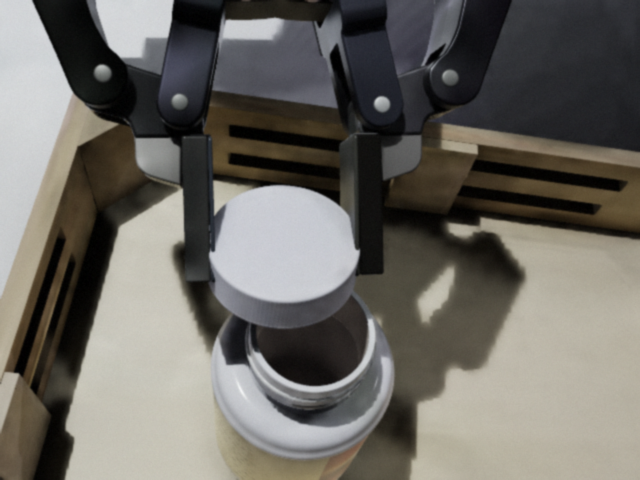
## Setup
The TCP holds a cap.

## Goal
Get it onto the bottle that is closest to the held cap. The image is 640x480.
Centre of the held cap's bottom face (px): (281, 266)
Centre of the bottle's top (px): (313, 330)
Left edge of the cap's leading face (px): (208, 254)
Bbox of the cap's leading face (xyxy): [205, 211, 355, 329]
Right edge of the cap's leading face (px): (355, 279)
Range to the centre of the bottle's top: 19.5 cm
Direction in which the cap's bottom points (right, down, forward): [-0.09, 0.65, 0.75]
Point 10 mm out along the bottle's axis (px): (317, 315)
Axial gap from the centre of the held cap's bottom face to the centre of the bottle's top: 1.16 cm
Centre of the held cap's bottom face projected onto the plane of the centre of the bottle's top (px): (279, 286)
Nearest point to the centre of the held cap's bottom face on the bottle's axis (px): (318, 313)
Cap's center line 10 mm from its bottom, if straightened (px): (284, 248)

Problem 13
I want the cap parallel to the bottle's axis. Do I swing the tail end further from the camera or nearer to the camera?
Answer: Nearer

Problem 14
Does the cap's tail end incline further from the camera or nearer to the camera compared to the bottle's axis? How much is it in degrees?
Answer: 10° further

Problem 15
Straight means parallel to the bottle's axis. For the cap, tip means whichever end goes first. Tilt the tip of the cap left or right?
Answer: Left

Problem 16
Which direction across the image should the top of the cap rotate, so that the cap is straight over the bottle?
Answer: Right

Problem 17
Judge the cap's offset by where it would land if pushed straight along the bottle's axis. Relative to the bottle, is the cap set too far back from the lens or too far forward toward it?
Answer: Too far back from the lens, 11.3 mm.

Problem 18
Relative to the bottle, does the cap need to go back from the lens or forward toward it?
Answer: Forward toward the lens, 11.3 mm.
